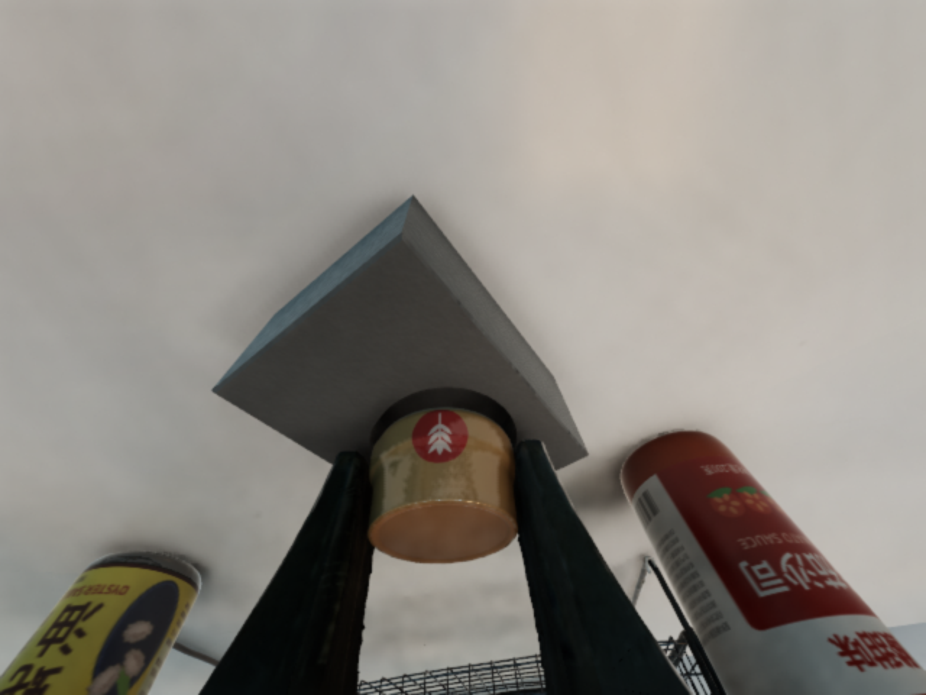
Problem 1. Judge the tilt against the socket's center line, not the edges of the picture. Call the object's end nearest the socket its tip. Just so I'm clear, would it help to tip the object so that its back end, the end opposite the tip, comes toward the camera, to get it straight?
Yes
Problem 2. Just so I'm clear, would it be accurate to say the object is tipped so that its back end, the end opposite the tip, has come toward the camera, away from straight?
No
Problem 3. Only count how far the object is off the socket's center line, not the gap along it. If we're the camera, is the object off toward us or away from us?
toward us
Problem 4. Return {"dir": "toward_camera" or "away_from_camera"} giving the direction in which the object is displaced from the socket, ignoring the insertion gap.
{"dir": "toward_camera"}
